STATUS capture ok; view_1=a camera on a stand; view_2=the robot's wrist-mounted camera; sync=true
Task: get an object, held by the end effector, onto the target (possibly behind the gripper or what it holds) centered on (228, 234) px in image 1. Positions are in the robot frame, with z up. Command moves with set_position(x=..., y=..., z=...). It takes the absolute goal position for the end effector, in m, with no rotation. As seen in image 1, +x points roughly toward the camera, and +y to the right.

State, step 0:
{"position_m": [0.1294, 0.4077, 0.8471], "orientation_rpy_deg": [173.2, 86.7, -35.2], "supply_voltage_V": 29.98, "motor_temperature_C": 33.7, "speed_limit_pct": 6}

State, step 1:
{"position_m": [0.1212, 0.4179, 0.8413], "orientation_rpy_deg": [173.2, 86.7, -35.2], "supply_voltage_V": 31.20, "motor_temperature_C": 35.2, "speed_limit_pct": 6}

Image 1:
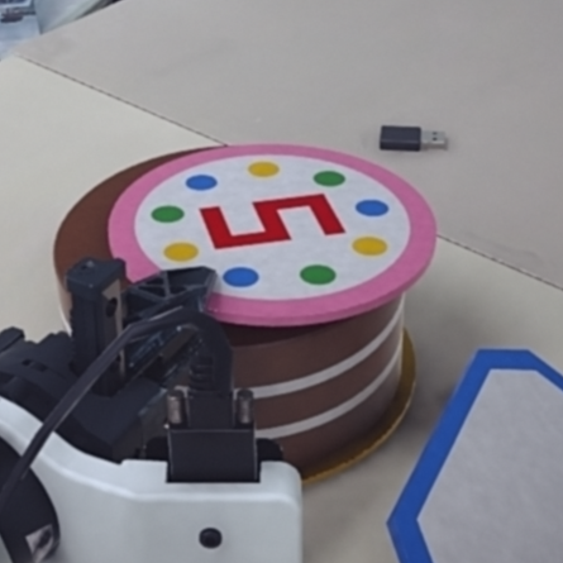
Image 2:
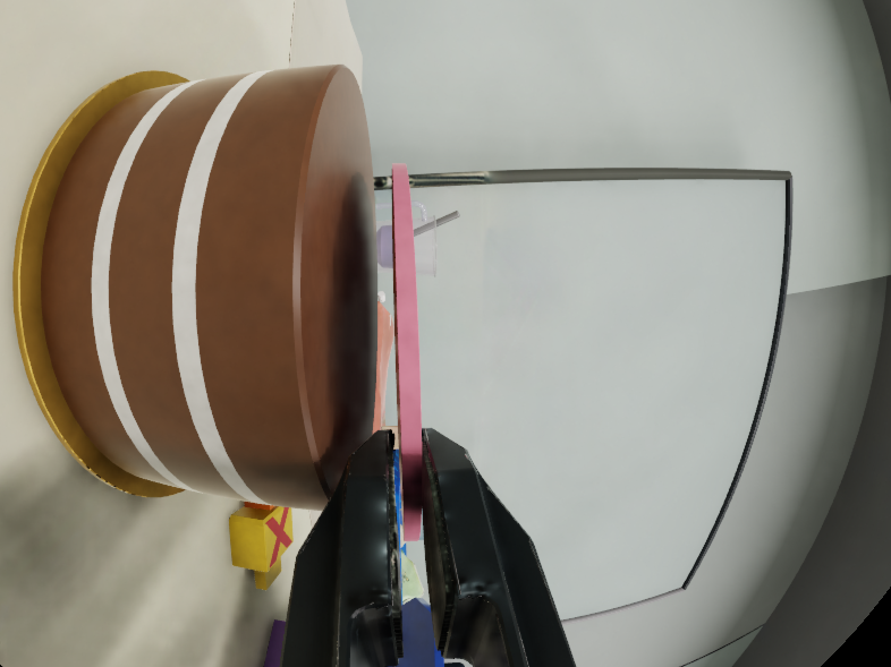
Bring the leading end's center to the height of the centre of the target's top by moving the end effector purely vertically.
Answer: set_position(x=0.1212, y=0.4179, z=0.8296)
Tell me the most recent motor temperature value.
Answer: 35.2 C
